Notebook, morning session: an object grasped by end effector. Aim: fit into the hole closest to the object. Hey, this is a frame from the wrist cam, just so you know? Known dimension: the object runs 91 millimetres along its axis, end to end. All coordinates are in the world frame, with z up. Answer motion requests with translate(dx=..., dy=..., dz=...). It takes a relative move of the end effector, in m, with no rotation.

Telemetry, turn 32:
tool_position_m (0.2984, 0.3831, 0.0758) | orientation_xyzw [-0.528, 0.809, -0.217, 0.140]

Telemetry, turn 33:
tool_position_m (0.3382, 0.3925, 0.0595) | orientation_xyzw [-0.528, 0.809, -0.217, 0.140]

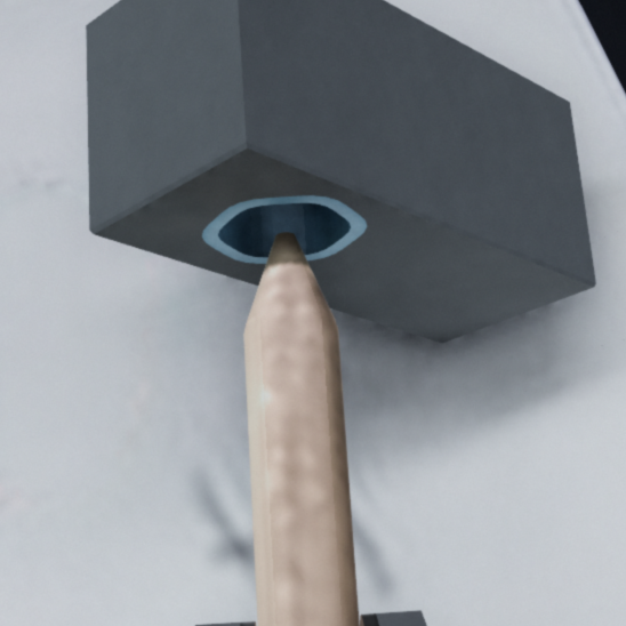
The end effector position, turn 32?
(0.2984, 0.3831, 0.0758)
